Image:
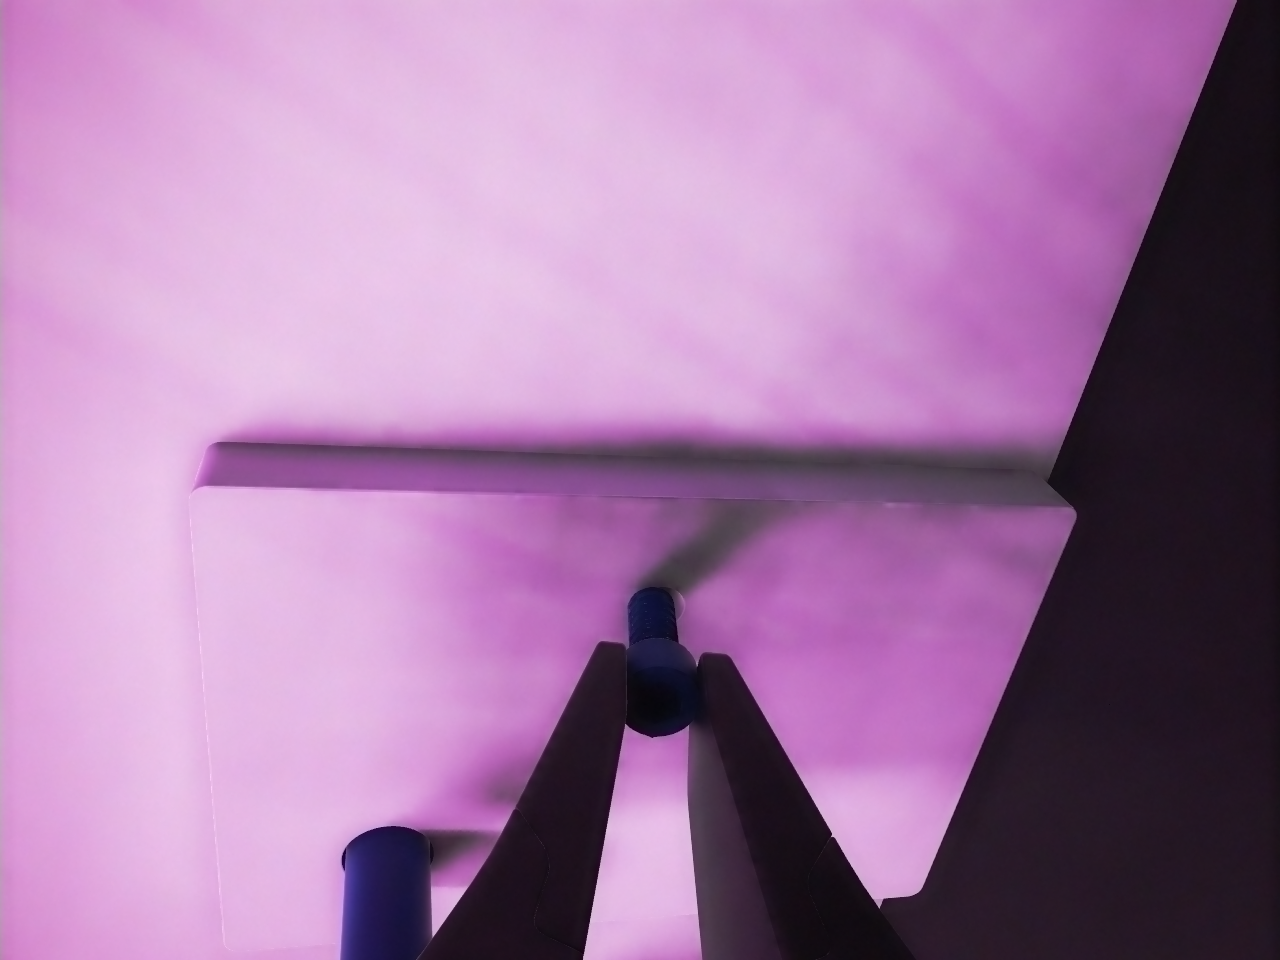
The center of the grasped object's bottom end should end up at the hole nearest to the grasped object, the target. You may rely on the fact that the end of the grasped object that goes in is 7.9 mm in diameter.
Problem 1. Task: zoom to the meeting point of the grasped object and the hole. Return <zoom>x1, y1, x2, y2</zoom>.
<zoom>510, 520, 760, 770</zoom>
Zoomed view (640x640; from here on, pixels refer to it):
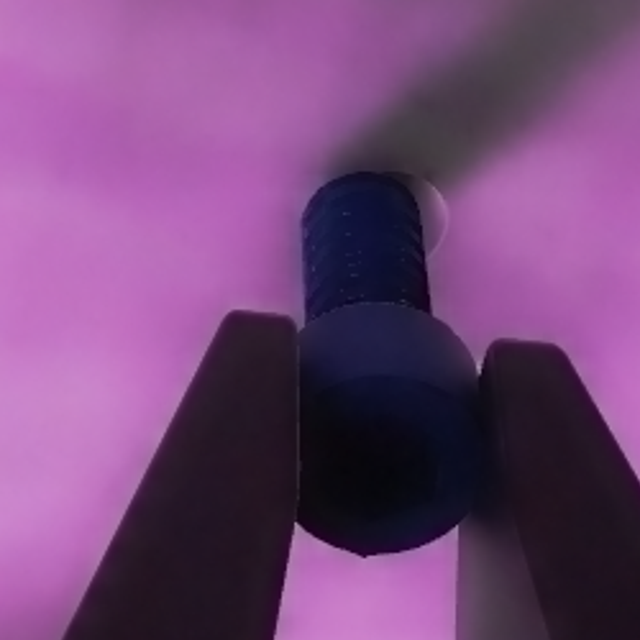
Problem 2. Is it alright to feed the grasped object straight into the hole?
Not yet. Tilt the grasped object's tail end 7 degrees right and 11 degrees to the far side, pivoting on its leading end. Move the grasped object 1.2 mm right and 3.3 mm to the far side. Then slide it straight in.
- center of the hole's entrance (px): (382, 226)
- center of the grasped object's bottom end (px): (360, 220)
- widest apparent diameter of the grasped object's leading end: 120 px
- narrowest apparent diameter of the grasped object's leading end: 104 px
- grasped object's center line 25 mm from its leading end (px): (377, 438)
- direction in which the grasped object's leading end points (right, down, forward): [-0.03, -0.38, 0.92]
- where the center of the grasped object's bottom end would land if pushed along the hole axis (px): (352, 197)
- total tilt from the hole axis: 13 degrees
